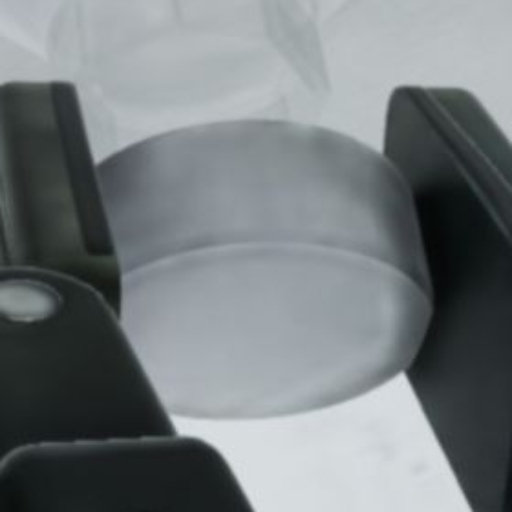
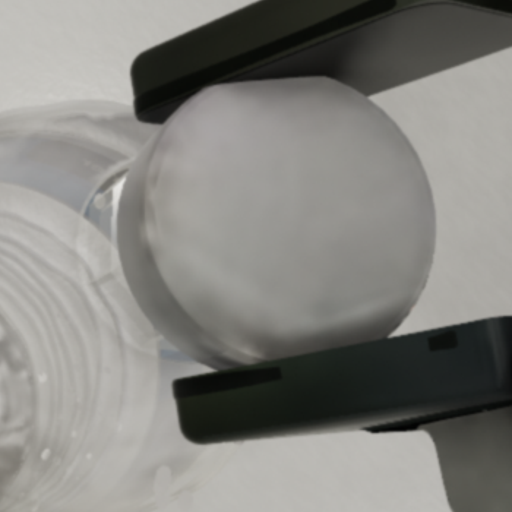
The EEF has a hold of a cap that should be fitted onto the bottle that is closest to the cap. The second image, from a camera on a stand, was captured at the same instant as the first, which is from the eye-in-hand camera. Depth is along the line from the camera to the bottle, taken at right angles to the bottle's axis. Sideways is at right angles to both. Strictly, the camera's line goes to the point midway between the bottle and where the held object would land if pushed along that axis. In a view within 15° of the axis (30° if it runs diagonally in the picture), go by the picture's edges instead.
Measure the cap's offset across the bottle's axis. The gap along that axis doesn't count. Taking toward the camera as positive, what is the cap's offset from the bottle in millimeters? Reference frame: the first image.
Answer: -0.6 mm
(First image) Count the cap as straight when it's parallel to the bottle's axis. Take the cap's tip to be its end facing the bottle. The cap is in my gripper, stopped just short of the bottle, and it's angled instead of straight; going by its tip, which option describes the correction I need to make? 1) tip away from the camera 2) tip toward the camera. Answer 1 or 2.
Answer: 1
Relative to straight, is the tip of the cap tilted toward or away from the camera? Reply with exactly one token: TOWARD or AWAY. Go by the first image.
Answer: TOWARD
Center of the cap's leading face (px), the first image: (231, 215)
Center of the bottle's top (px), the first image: (191, 111)
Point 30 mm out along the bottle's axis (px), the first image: (233, 396)
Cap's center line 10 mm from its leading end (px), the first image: (246, 319)
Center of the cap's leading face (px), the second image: (253, 236)
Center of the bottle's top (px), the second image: (208, 240)
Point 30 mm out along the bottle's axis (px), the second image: (336, 171)
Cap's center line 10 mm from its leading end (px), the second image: (286, 217)
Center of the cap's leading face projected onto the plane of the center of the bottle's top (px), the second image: (209, 258)
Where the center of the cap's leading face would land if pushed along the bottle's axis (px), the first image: (215, 113)
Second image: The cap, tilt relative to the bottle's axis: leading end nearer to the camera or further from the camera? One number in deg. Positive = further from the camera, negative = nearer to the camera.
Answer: 7
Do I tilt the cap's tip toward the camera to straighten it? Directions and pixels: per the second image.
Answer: Yes.
